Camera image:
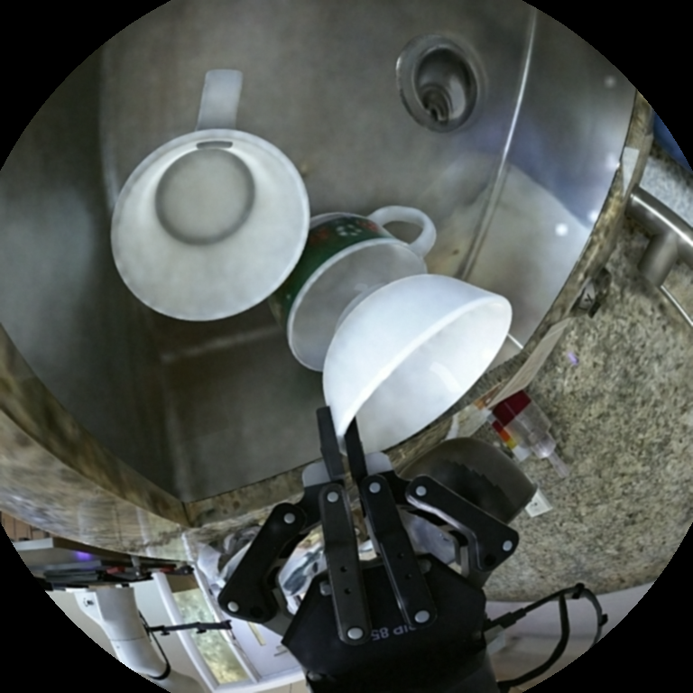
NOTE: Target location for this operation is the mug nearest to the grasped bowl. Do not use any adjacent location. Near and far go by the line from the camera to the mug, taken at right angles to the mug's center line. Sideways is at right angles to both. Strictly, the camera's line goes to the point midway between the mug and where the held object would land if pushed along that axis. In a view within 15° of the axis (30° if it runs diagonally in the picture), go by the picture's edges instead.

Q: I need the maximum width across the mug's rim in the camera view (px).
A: 155 px

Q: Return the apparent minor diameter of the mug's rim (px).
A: 98 px

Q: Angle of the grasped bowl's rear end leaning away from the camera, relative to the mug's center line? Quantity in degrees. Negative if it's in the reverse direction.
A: -0.2

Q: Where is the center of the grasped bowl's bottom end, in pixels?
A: [374, 320]

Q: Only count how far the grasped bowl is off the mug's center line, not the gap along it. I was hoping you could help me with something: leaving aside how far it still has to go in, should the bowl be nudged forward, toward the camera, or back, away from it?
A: back

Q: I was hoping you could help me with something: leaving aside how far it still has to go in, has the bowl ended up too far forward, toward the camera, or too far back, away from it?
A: forward

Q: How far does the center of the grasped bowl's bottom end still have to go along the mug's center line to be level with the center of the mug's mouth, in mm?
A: 12.4 mm

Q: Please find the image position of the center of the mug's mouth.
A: [366, 315]

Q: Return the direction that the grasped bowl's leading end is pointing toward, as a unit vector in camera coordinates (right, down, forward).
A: [-0.49, -0.65, 0.58]

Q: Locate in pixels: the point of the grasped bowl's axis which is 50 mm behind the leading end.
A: [420, 372]

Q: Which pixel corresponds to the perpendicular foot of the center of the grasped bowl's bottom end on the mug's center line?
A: [375, 326]

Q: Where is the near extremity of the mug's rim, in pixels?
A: [325, 270]

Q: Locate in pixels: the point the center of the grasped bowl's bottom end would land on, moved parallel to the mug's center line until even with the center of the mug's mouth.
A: [365, 310]

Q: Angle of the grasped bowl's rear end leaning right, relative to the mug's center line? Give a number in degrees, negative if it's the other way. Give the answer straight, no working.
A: 0.9

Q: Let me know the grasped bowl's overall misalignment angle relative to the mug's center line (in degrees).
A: 0.9°
